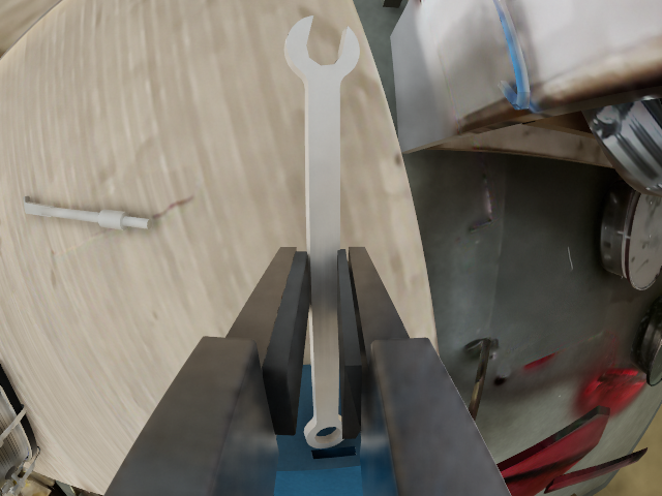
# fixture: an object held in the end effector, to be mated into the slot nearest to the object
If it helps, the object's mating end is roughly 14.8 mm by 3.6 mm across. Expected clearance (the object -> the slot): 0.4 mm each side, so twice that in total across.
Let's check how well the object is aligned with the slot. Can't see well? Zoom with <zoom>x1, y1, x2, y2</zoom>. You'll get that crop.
<zoom>250, 310, 430, 490</zoom>
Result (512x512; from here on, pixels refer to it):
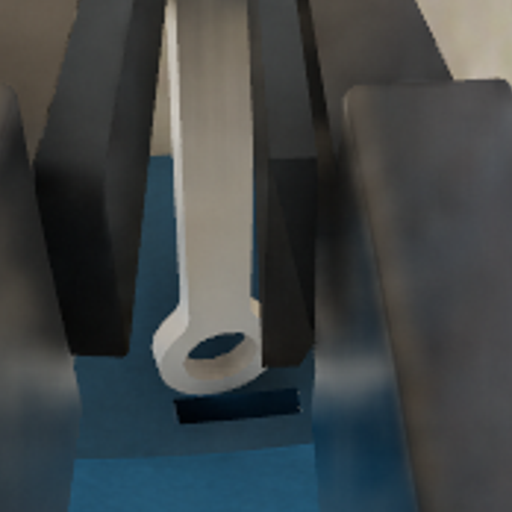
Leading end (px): (217, 381)
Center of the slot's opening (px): (235, 406)
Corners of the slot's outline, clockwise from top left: (173, 399), (297, 387), (300, 412), (172, 424)
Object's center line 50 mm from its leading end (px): (208, 52)
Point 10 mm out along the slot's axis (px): (226, 357)
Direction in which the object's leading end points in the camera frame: [0.01, 0.96, 0.27]
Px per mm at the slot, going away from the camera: 6.0
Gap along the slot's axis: 1.4 mm
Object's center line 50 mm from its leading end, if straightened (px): (156, 41)
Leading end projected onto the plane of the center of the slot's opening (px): (218, 388)
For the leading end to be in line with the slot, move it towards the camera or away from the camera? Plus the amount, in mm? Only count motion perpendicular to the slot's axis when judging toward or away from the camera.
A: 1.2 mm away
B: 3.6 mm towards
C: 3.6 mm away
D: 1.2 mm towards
B
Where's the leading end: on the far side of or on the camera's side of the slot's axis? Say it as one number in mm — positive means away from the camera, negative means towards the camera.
3.6
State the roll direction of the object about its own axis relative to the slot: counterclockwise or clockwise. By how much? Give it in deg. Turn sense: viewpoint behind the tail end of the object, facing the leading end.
Counterclockwise, 15°
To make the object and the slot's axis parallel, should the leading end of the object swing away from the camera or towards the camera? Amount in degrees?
Towards, 4°
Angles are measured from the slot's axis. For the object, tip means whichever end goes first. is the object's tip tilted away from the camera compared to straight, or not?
yes
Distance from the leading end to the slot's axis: 4.0 mm
